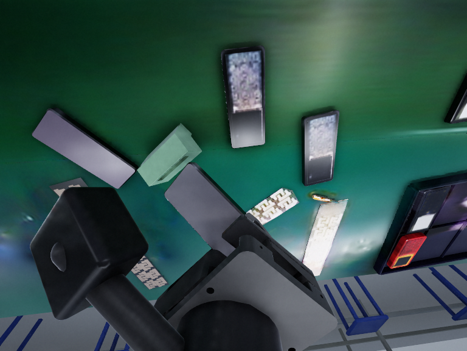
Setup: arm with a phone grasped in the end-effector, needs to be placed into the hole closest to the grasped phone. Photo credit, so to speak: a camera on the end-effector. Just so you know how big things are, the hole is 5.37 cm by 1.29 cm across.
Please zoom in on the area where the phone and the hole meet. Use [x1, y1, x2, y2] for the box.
[110, 100, 260, 250]
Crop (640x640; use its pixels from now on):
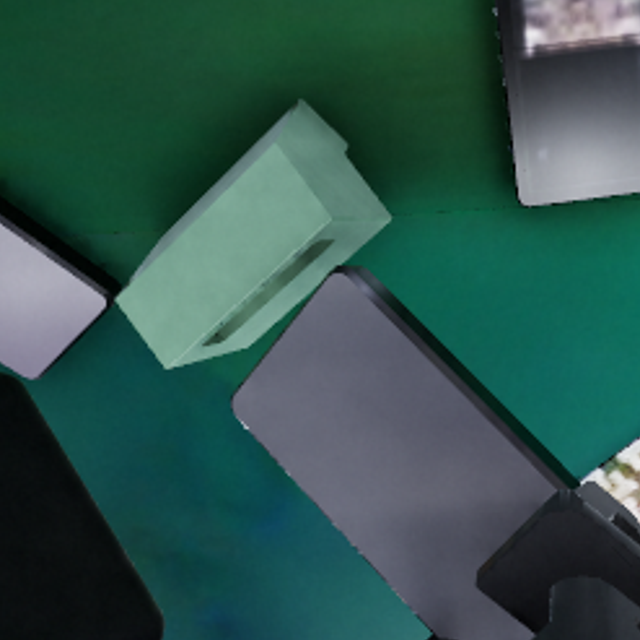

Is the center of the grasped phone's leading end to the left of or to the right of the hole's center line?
Left

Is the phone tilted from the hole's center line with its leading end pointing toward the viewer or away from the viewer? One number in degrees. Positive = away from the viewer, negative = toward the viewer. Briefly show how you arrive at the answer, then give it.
If it were straight, the phone would be seen about 78° from end-on
It's seen about 69° from end-on
Its tail end leans 78 - 69 = 9° toward the viewer, so its leading end points away from the viewer
Answer: 9

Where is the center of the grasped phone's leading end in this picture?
(289, 331)

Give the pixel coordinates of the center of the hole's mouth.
(267, 294)

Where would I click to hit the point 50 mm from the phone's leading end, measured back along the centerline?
(417, 467)

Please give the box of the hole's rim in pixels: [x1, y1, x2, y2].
[198, 239, 337, 348]

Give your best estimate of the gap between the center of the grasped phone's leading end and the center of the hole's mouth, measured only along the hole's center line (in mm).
20.8 mm

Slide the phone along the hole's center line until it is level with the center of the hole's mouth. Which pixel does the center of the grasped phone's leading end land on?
(243, 269)

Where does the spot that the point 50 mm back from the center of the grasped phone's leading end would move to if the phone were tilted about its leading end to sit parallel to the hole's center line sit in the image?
(401, 483)

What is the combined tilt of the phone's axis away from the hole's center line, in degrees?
11°
